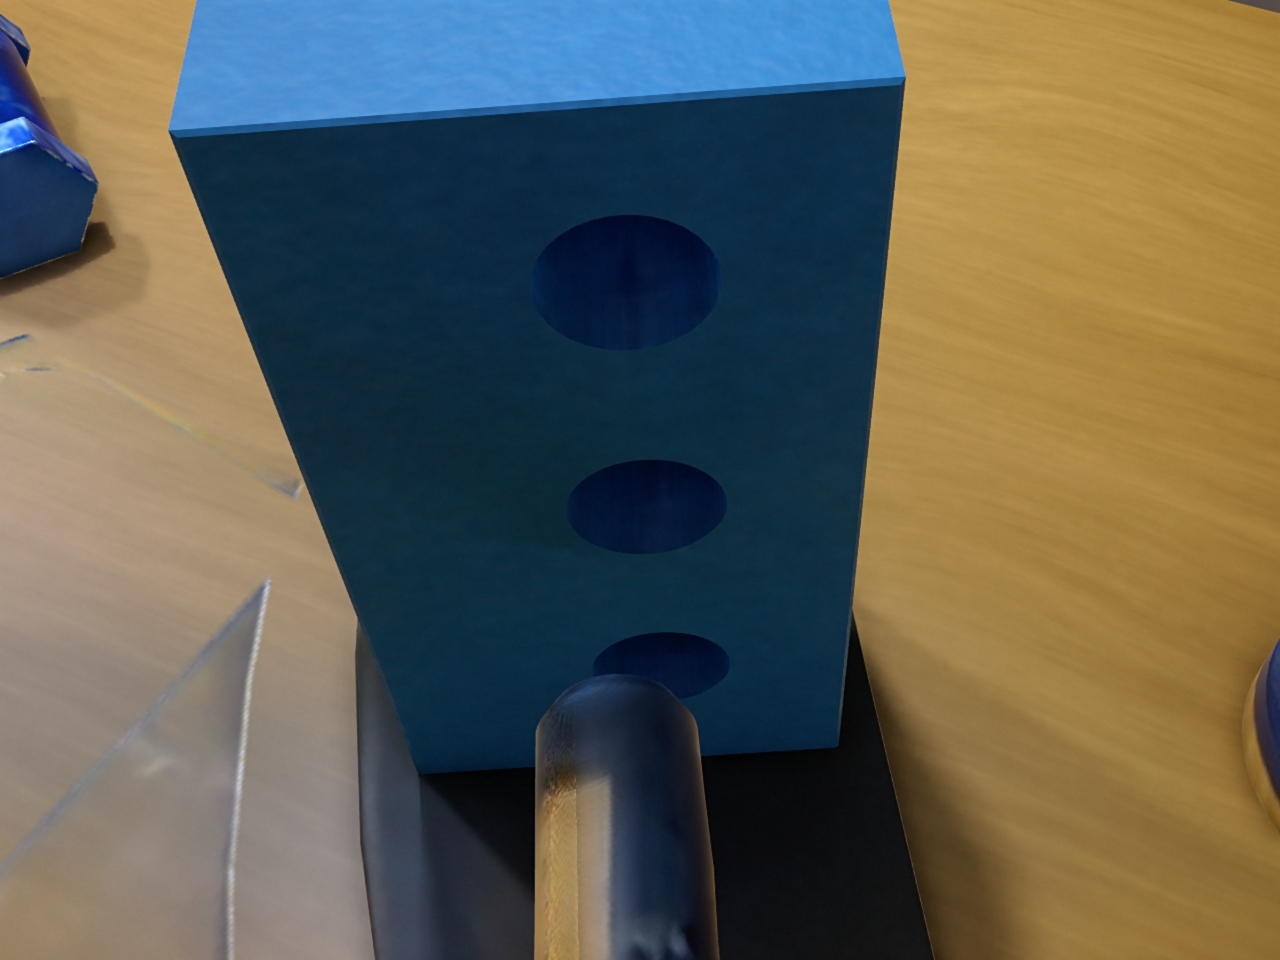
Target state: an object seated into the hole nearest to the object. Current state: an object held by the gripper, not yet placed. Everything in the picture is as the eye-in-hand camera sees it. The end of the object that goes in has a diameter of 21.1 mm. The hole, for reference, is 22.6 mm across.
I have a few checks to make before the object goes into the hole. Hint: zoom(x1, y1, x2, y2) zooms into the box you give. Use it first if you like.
zoom(270, 230, 1000, 960)
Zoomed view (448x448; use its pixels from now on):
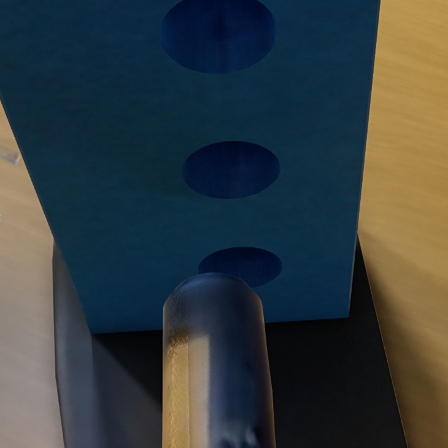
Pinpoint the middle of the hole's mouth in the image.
(231, 171)
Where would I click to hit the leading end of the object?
(212, 295)
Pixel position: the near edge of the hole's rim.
(230, 140)
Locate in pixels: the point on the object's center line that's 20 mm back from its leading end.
(215, 377)
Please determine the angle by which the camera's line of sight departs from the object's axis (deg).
52
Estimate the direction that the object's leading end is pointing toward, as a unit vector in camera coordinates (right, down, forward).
[-0.04, -0.69, 0.73]
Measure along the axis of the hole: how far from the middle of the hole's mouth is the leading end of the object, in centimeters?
3.0 cm
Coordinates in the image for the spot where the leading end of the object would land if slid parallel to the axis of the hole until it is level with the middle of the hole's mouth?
(208, 179)
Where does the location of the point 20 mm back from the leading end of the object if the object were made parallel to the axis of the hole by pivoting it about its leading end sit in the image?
(215, 385)
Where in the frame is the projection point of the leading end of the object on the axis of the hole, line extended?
(237, 287)
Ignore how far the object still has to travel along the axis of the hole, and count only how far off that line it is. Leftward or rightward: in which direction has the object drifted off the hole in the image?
Leftward
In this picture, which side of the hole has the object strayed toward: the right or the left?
It has strayed toward the left.
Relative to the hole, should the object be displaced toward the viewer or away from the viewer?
Toward the viewer
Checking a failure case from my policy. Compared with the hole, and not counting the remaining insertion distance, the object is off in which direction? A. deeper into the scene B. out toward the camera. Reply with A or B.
A
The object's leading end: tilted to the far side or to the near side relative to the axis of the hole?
Far side
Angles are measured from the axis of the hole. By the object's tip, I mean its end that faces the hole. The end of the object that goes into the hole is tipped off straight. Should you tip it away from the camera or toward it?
toward
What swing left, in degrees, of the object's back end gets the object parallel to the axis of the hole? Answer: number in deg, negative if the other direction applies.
0
